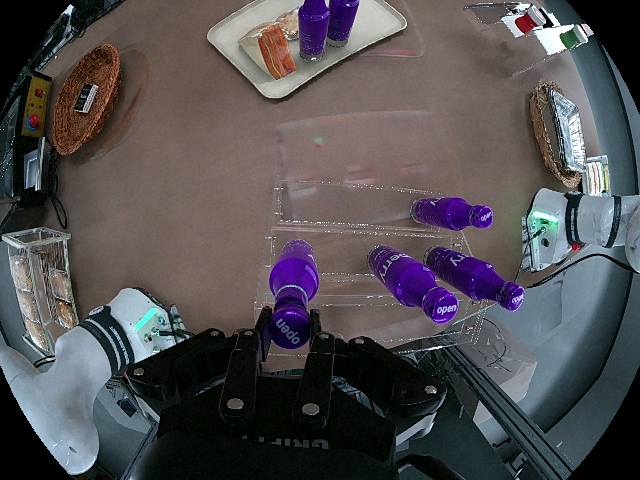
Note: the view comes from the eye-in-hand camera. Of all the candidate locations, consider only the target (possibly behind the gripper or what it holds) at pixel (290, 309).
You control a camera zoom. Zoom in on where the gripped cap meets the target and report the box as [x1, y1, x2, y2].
[230, 270, 330, 370]
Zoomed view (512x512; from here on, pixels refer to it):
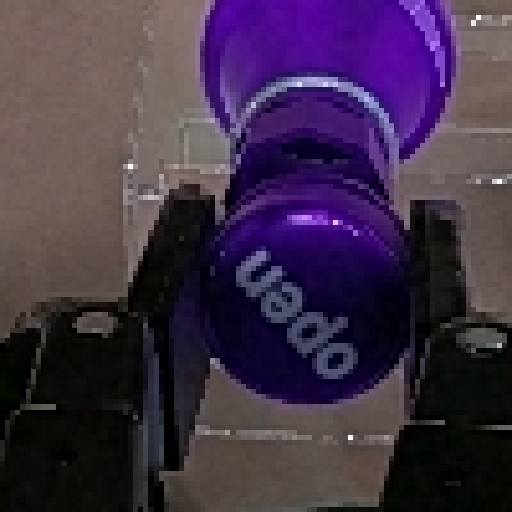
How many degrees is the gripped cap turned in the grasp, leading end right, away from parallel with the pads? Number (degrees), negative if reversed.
1
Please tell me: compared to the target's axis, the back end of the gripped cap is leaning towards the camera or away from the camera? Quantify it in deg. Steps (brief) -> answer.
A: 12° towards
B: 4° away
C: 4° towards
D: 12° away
If it were straight, the gripped cap would be seen about 29° from end-on
It's seen about 17° from end-on
Its back end leans 29 - 17 = 12° towards the camera, so its leading end points away from the camera
=> A
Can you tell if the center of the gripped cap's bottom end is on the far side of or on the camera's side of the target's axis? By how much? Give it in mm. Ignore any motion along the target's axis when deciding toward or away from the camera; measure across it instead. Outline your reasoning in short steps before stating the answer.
Leading end at x=314, y=272, target at x=307, y=203
Gap along the axis ≈ 6.6 mm
Pushed straight on, it lands at x=316, y=250
Its miss has a component of 45.2 px away from the camera
Scale that way ≈ 6.1 px/mm
Offset = 45.2 / 6.1 = 7.4 mm
=> Far side, 7.4 mm
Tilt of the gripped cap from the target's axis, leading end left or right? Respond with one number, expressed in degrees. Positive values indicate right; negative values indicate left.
3
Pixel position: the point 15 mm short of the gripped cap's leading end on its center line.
x=305, y=305
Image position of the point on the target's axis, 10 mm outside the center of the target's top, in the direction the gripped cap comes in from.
x=303, y=235
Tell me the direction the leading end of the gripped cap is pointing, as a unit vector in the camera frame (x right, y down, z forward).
[-0.04, 0.06, 1.00]
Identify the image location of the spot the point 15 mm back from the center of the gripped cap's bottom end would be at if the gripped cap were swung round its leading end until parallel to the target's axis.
x=308, y=327
